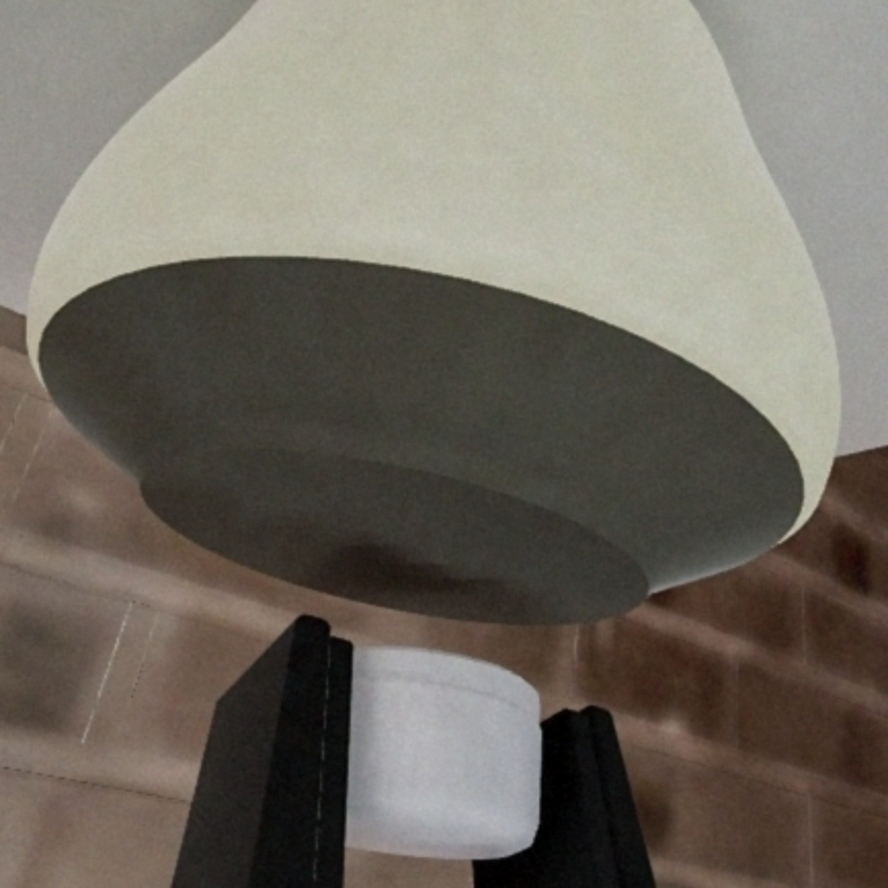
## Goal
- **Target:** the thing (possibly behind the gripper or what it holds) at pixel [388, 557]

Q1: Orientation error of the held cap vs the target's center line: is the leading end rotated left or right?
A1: left

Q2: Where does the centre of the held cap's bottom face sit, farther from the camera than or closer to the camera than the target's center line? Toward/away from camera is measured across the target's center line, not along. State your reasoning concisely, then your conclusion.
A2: Leading end at (416,687), target at (388,557)
Gap along the axis ≈ 16.5 mm
Pushed straight on, it lands at (438,564)
Its miss has a component of 3.3 px closer to the camera
Scale that way ≈ 1.89 px/mm
Offset = 3.3 / 1.89 = 1.7 mm
Final answer: closer

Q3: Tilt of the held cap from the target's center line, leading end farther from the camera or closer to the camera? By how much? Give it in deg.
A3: 11 degrees farther
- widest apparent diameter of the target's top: 531 px
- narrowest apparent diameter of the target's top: 146 px
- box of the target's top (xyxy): [135, 446, 653, 626]
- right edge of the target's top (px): (641,609)
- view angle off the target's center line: 75 degrees
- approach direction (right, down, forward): [0.20, -0.89, 0.42]
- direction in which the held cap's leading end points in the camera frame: [0.10, -0.81, 0.58]
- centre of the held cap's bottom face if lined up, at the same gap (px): (363,677)
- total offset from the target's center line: 7.3 mm
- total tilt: 12 degrees
